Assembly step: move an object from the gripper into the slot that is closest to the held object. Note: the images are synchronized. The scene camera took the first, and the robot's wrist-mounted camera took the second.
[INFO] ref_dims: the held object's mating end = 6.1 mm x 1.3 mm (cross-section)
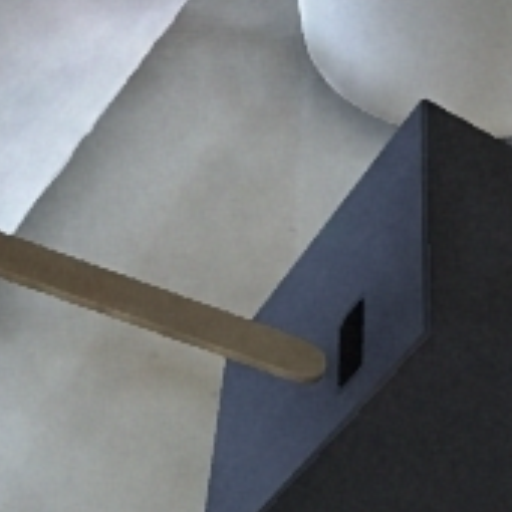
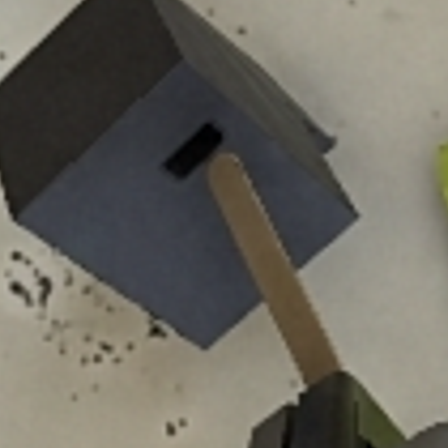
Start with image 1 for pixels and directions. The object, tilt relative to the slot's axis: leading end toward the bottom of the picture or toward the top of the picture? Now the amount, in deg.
4.3 degrees up
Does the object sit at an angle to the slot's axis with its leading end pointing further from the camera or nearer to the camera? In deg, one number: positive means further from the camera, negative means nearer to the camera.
-9.3
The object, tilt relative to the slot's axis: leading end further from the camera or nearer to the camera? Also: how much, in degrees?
9.3 degrees nearer
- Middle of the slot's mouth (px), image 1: (350, 343)
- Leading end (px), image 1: (323, 368)
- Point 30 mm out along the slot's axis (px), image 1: (51, 207)
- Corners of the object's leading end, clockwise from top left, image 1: (327, 347), (324, 381), (319, 389), (323, 356)
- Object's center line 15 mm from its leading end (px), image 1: (172, 314)
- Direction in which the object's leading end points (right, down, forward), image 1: [0.92, 0.32, 0.22]
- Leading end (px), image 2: (217, 159)
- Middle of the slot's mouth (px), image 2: (194, 152)
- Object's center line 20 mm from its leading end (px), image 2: (264, 256)
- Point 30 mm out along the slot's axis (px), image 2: (256, 277)
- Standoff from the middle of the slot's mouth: 0.0012 m
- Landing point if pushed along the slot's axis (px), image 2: (214, 154)
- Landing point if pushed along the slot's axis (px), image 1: (335, 373)
